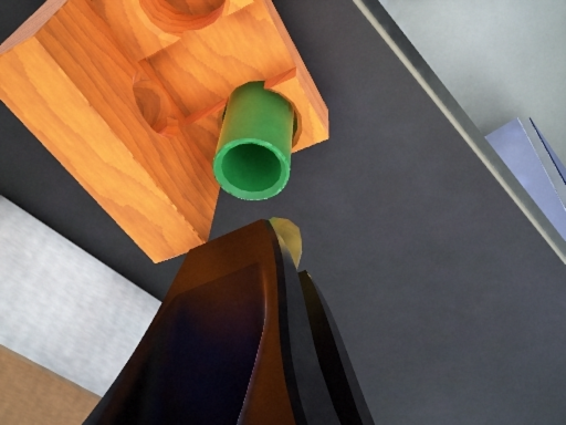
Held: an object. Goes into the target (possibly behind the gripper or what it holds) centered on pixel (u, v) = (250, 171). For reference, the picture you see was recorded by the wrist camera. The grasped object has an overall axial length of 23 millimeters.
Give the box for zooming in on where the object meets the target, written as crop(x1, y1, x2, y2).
crop(170, 70, 410, 310)
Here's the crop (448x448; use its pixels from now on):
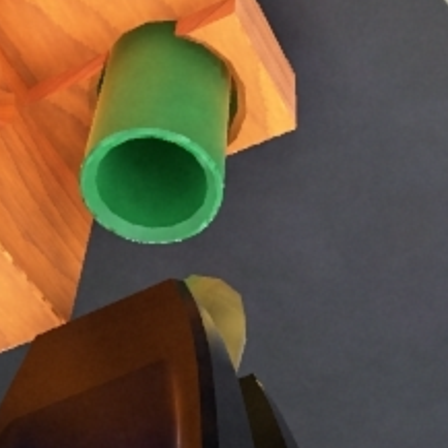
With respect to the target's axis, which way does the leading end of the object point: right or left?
Right
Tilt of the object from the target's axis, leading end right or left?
Right
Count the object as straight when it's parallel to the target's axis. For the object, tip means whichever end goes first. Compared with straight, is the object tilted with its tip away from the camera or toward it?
It's tilted with its tip toward the camera.
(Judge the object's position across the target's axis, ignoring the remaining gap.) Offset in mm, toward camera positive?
-8.6 mm
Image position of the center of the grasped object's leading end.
(209, 297)
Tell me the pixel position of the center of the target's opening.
(150, 189)
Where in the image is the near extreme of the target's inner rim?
(155, 138)
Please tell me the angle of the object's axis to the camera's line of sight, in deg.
51.5
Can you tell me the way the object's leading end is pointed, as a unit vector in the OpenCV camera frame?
[0.24, -0.72, 0.65]
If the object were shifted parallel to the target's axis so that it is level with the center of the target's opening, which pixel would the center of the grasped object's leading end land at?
(212, 250)
